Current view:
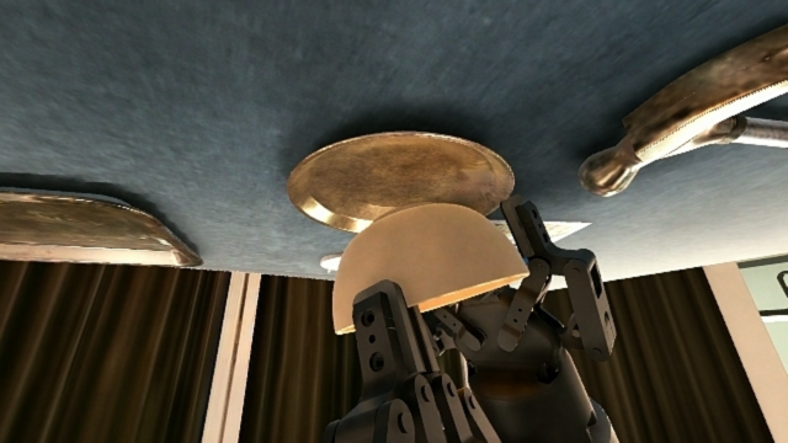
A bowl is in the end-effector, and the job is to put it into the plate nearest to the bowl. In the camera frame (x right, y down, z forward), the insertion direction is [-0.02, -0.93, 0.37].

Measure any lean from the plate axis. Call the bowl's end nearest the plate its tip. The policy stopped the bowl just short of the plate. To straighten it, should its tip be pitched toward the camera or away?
Its tip should be pitched away from the camera.

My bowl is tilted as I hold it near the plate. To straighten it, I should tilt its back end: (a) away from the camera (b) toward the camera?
b

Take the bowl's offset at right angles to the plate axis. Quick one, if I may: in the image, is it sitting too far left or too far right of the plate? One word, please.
right

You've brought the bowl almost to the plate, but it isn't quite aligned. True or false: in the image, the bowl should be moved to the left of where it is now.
True

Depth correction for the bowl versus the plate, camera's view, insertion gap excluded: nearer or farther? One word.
nearer

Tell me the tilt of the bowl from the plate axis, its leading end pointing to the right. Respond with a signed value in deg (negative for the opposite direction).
-15

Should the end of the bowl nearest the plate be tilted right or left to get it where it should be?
right

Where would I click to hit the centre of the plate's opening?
(401, 201)

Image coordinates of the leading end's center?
(405, 219)

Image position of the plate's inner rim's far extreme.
(402, 234)

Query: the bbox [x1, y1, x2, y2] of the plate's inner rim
[294, 137, 508, 234]

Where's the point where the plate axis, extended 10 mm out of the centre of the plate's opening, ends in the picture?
(401, 215)

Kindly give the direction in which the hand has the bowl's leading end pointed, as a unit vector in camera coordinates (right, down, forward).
[-0.28, -0.90, 0.33]

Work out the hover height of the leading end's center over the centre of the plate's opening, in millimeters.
9.3 mm

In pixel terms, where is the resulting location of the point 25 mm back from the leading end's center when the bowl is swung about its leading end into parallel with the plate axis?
(406, 256)

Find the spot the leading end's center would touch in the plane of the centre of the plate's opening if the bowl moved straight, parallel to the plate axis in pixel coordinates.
(404, 206)

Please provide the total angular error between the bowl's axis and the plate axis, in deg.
15 degrees
